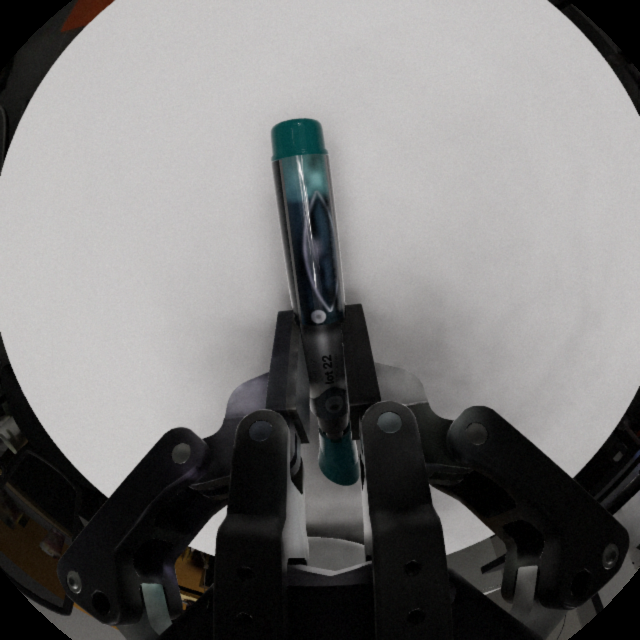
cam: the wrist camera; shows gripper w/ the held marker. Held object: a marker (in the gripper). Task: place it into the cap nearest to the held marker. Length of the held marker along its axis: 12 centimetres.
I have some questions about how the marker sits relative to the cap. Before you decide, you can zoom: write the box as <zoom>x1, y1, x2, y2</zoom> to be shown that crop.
<zoom>270, 390, 390, 510</zoom>
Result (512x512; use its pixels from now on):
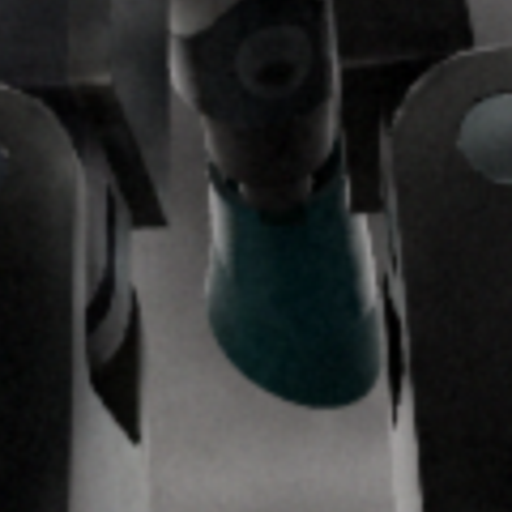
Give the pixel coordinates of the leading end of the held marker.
(288, 217)
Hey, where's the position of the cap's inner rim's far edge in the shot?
(273, 117)
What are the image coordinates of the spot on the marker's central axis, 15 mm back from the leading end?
(277, 124)
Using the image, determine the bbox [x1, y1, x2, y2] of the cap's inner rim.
[219, 116, 341, 203]
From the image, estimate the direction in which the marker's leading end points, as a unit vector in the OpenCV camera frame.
[0.11, 0.88, 0.46]
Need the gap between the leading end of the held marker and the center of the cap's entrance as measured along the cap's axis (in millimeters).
0.8 mm
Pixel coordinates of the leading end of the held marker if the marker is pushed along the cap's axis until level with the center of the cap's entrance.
(288, 222)
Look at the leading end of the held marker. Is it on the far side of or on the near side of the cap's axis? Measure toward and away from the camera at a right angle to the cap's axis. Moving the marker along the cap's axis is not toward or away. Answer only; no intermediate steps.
Near side
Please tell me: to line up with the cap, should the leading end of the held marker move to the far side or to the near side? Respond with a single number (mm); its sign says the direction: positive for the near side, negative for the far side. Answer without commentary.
-9.7
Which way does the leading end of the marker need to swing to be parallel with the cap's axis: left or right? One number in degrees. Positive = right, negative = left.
+1
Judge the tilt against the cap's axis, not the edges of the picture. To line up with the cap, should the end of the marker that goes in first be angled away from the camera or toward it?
toward
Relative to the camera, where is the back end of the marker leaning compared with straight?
Toward the camera
